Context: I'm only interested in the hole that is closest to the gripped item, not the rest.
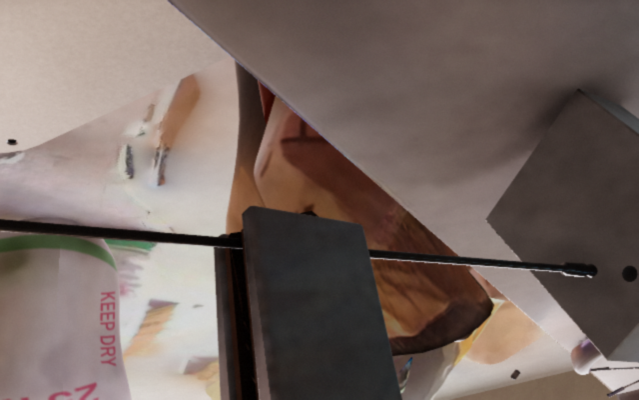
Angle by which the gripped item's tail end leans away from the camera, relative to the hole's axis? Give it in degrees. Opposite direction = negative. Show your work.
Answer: If it were straight, the gripped item would be seen about 35° from end-on
It's seen about 34° from end-on
Its tail end leans 35 - 34 = 1° toward the camera, so its leading end points away from the camera
Answer: -1

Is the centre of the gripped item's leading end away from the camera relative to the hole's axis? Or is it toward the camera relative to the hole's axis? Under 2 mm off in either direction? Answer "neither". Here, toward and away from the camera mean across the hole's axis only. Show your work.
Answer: Leading end at (593, 270), hole at (629, 273)
Gap along the axis ≈ 6.2 mm
Pushed straight in, it lands at (606, 273)
Its miss has a component of 22.7 px away from the camera
Scale that way ≈ 3.2 px/mm
Offset = 22.7 / 3.2 = 7.1 mm
Answer: Away

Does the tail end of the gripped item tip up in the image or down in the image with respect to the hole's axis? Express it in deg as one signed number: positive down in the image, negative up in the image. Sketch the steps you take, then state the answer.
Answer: Leading end at (593, 270)
50 mm back along its center line: (471, 261)
If it were straight, that would be at (471, 249)
The difference has a component of 12.0 px down in the image
At about 4.06 px/mm, that's 12.0 / 4.06 = 3.0 mm
Its tail end leans asin(3.0 / 50) = 3° that way, so its leading end points up in the image
Answer: 3

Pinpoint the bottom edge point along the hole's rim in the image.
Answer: (628, 282)

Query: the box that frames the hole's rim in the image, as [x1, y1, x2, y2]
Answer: [622, 265, 637, 282]

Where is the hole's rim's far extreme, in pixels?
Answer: (622, 272)

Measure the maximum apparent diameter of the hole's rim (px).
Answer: 16 px

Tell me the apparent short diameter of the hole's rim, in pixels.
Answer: 15 px

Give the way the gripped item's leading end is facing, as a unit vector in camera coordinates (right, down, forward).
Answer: [0.82, 0.10, 0.56]
